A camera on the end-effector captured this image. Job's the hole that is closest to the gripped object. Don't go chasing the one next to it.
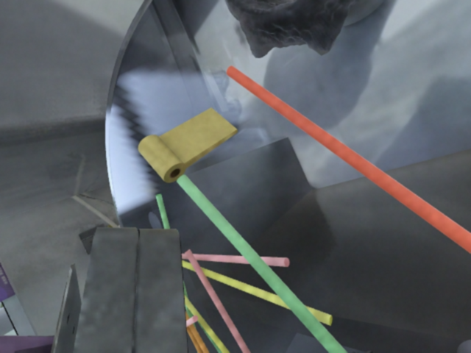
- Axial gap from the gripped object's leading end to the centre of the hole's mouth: 8.3 mm
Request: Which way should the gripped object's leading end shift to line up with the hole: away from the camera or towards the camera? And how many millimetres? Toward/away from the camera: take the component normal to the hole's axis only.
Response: 5.5 mm away
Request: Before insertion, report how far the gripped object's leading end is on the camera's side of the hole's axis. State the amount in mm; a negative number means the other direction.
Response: 5.5
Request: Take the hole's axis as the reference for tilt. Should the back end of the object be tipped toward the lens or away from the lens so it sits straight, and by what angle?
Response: Toward the lens, 8°
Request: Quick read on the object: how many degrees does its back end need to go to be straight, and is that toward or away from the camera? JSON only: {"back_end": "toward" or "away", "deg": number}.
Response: {"back_end": "toward", "deg": 8}
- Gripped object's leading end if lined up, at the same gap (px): (183, 182)
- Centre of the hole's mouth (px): (175, 173)
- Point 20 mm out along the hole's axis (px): (196, 196)
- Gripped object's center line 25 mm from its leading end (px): (211, 211)
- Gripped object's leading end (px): (181, 178)
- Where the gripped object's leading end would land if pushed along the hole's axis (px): (172, 168)
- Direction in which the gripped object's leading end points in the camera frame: [-0.68, -0.70, 0.21]
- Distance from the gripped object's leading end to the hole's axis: 5.5 mm
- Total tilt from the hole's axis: 8°
